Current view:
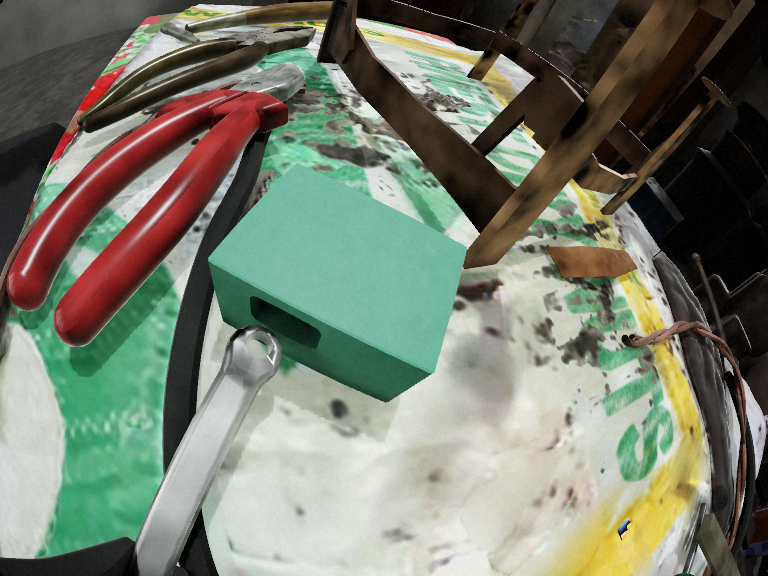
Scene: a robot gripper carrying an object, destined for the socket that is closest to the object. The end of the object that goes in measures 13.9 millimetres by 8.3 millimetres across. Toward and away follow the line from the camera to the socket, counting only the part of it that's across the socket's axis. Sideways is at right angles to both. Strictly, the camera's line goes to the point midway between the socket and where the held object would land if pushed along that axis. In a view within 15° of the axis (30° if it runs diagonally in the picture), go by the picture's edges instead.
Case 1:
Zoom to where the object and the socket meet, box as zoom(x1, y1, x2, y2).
zoom(130, 220, 450, 540)
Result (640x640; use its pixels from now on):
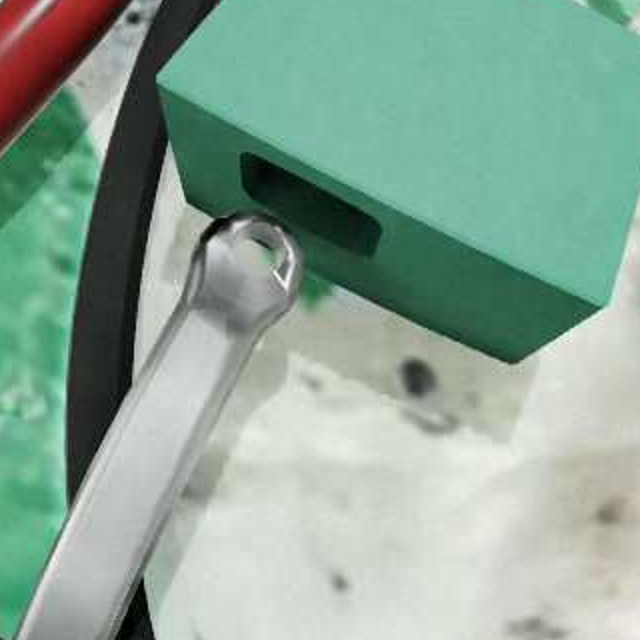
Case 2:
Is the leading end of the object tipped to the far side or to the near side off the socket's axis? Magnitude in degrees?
near side, 1 deg
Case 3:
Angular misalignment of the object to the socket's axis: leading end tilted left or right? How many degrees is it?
0 deg
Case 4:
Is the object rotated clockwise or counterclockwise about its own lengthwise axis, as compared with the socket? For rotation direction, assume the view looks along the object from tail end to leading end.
clockwise
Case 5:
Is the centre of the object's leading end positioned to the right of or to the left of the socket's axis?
left
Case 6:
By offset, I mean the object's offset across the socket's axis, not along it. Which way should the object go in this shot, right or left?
It should go right.
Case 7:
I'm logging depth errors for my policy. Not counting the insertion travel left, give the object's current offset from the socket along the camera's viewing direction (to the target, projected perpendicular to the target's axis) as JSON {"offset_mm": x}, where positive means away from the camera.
{"offset_mm": 4.3}
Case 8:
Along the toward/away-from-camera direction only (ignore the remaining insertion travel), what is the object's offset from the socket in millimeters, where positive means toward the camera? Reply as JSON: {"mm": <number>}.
{"mm": -4.3}
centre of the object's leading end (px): (274, 224)
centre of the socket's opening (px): (307, 207)
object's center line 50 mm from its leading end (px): (88, 579)
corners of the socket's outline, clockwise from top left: (238, 144), (386, 221), (370, 262), (242, 195)
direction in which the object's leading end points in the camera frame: [0.33, -0.75, 0.57]
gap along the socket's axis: 2.6 mm
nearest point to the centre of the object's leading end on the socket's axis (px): (297, 224)
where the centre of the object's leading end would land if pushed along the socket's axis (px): (283, 207)
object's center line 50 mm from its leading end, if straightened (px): (85, 579)
